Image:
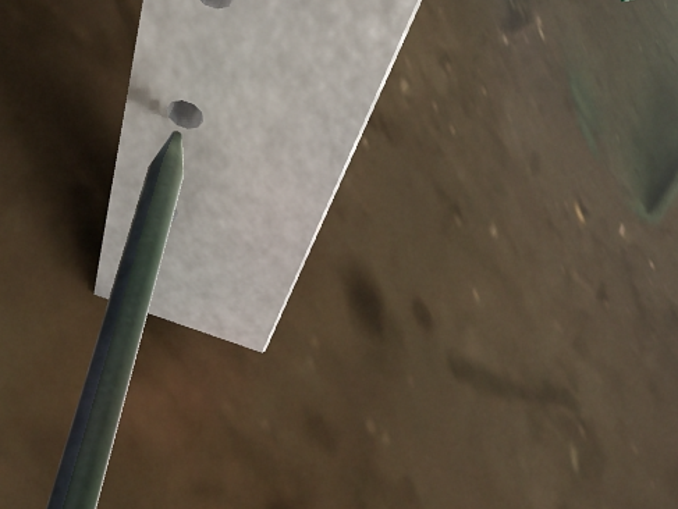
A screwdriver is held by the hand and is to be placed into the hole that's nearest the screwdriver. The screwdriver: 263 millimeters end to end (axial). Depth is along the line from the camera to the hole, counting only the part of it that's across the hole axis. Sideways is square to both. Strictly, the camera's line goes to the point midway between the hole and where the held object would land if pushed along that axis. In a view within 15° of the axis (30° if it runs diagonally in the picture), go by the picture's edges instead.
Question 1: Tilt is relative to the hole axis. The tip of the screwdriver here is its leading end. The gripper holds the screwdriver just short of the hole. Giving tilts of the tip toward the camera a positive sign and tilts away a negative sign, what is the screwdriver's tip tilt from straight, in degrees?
-5°
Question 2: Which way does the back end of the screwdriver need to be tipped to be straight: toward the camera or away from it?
The back end needs to be tipped away from the camera.
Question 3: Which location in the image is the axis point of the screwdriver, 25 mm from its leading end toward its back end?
(146, 242)
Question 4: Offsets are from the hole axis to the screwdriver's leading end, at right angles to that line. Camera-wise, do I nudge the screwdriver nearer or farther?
nearer
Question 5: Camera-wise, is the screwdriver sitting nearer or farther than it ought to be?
farther
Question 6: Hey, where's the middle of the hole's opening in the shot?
(185, 114)
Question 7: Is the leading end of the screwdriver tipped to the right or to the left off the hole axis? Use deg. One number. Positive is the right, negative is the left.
-6
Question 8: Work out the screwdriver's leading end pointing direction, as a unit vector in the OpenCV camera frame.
[0.12, -0.71, 0.69]
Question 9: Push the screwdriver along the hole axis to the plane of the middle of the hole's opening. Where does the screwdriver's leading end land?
(181, 123)
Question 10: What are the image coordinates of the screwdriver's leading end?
(176, 135)
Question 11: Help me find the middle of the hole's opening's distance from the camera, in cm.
17.7 cm
